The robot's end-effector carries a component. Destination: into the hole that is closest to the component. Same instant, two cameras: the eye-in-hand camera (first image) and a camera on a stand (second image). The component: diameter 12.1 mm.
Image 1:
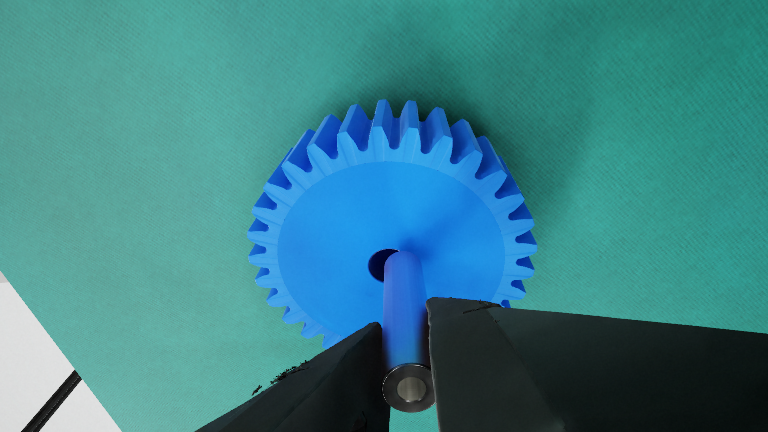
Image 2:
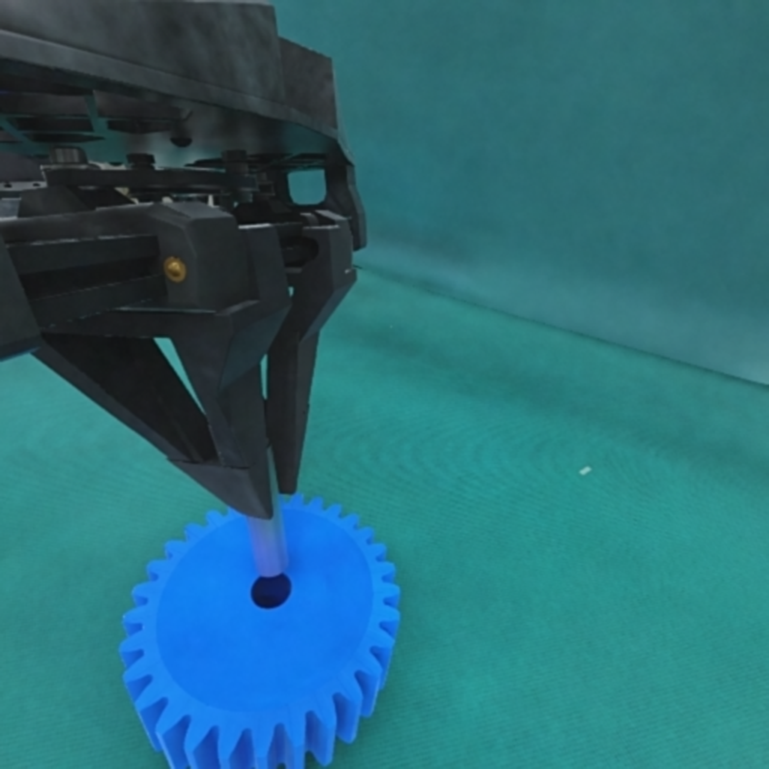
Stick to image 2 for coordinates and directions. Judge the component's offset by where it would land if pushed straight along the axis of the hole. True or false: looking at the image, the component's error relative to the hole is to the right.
True
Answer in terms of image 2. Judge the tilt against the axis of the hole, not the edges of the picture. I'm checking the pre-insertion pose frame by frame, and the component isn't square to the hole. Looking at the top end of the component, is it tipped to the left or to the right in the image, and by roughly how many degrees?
To the left, about 5°
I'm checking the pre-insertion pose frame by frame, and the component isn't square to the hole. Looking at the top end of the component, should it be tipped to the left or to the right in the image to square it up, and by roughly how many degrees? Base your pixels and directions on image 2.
To the right, about 5°
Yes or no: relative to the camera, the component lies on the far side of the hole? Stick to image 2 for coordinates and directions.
Yes
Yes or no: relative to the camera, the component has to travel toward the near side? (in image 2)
Yes
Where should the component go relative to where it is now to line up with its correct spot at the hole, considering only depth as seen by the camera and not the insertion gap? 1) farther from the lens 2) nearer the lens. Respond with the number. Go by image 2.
2
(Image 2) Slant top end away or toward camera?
toward
